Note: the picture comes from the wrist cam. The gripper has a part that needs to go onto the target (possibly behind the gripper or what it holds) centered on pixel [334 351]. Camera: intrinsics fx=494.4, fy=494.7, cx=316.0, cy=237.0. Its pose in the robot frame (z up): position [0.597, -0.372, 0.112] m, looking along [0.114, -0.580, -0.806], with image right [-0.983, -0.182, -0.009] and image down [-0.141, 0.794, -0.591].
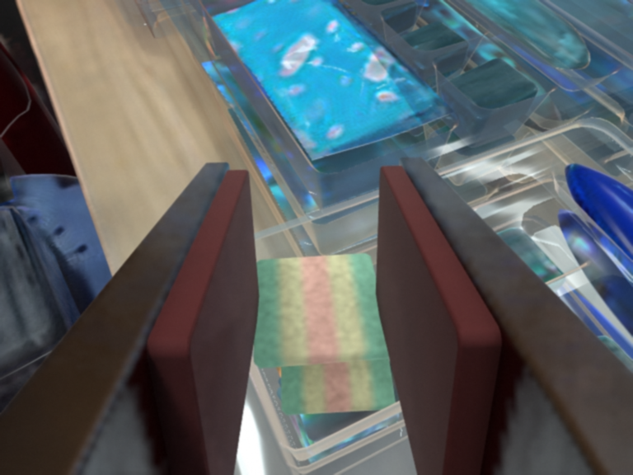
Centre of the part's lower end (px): (318, 311)
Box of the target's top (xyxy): [279, 299, 397, 412]
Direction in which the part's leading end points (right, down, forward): [0.01, 0.76, 0.65]
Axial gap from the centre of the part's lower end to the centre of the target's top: 0.0161 m
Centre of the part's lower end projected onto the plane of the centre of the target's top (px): (318, 350)
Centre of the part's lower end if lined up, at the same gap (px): (336, 312)
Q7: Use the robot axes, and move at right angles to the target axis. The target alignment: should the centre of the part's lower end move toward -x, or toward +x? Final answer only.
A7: -x
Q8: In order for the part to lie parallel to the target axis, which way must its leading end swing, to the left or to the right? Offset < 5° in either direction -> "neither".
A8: neither
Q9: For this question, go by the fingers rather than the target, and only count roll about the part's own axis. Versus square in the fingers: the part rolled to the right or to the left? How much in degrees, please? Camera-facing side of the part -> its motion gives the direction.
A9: 3° right
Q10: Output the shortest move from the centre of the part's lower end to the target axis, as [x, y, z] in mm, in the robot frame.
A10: [-3.0, -0.3, 0.0]
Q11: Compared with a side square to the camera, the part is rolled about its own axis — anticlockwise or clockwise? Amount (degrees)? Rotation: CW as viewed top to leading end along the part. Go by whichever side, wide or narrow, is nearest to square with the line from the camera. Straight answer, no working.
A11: 4° anticlockwise
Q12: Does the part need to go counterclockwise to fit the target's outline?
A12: No
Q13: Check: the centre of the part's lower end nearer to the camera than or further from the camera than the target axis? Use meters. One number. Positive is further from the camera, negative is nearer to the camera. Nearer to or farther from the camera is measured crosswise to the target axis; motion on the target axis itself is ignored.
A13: 0.0002
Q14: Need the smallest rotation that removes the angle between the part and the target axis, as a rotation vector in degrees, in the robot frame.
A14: [-13, -2, 0]
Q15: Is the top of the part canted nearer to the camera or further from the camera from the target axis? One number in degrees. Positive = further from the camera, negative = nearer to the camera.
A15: 13
